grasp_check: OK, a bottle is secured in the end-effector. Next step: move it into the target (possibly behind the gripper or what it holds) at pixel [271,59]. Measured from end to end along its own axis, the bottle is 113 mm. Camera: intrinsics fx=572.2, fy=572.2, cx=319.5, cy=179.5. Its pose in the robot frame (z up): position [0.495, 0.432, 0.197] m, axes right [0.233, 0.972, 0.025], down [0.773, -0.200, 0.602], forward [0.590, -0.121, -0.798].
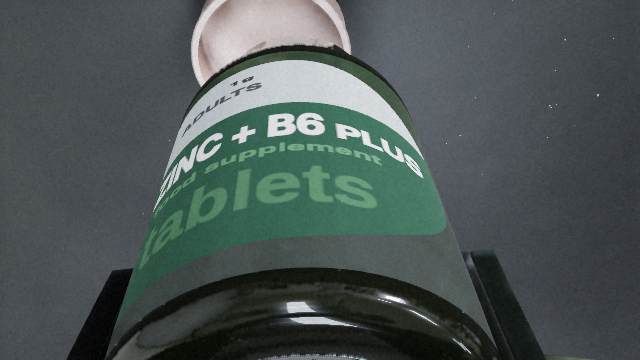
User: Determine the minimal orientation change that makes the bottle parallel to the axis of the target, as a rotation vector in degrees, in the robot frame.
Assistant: [2, 3, 0]
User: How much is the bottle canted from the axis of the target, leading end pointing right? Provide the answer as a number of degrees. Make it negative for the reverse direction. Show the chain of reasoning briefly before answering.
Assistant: Leading end at (296, 108)
50 mm back along its center line: (299, 202)
If it were straight, that would be at (295, 211)
The difference has a component of 3.2 px right
At about 4.13 px/mm, that's 3.2 / 4.13 = 0.8 mm
Its tail end leans asin(0.8 / 50) = 1° that way, so its leading end points left
Answer: -1
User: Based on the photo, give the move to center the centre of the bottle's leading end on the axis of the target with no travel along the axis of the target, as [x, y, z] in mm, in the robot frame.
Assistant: [-8.4, -6.6, 0.0]
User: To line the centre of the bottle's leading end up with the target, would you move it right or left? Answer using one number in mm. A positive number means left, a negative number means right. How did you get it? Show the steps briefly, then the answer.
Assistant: Leading end at (296, 108), target at (271, 59)
Gap along the axis ≈ 21.4 mm
Pushed straight in, it lands at (297, 77)
Its miss has a component of 26.3 px right
Scale that way ≈ 2.95 px/mm
Offset = 26.3 / 2.95 = 8.9 mm
Answer: 8.9
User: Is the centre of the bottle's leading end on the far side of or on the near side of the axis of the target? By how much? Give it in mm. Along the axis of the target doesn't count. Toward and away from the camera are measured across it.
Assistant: far side, 5.9 mm
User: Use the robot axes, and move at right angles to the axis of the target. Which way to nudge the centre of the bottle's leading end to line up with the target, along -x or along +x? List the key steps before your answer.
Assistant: Move right ≈ -8.9 mm, along [0.32, 0.95, 0.00]
Move to the far side ≈ -5.9 mm, along [0.95, -0.32, 0.00]
x: -8.9 × 0.32 + -5.9 × 0.95 = -8.5 mm
Answer: -x
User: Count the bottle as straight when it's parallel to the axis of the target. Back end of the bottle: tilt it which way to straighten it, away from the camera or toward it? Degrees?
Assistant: Away from the camera, 3°
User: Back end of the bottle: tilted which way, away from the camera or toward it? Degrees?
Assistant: Toward the camera, 3°
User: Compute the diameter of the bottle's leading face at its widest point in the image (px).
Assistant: 153 px
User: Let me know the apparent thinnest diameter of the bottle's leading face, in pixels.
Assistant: 137 px
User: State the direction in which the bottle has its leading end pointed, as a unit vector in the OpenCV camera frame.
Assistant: [-0.04, -0.56, 0.83]
